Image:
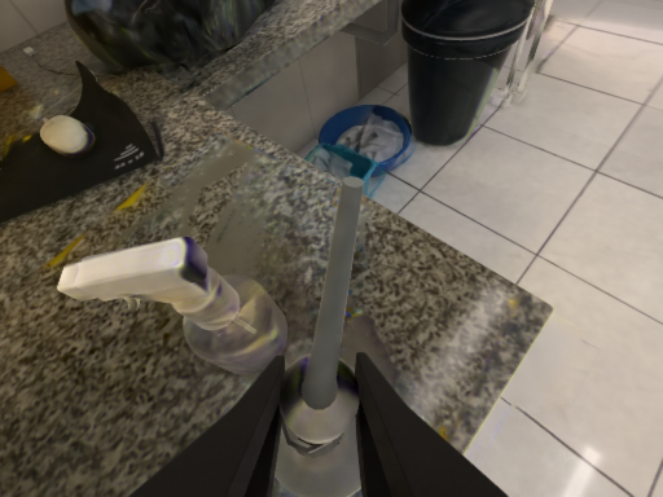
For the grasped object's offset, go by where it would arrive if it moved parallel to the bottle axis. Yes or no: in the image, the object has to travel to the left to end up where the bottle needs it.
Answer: Yes
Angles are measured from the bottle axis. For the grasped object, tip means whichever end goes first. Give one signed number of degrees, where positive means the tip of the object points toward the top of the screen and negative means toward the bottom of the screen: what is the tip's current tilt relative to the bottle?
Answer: -2.8
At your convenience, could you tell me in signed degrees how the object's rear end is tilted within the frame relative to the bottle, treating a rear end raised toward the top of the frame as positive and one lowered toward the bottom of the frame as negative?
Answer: +2.8°
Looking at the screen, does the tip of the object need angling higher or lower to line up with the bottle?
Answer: Higher
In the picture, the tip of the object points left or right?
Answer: left
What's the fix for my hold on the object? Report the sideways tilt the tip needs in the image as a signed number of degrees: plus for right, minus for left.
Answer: 9.5°
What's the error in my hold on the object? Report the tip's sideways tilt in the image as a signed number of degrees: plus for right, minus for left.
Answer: -9.5°
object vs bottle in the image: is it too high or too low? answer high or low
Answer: high
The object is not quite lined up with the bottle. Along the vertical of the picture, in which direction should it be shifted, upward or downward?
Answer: Downward
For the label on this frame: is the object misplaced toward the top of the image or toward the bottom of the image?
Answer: Top
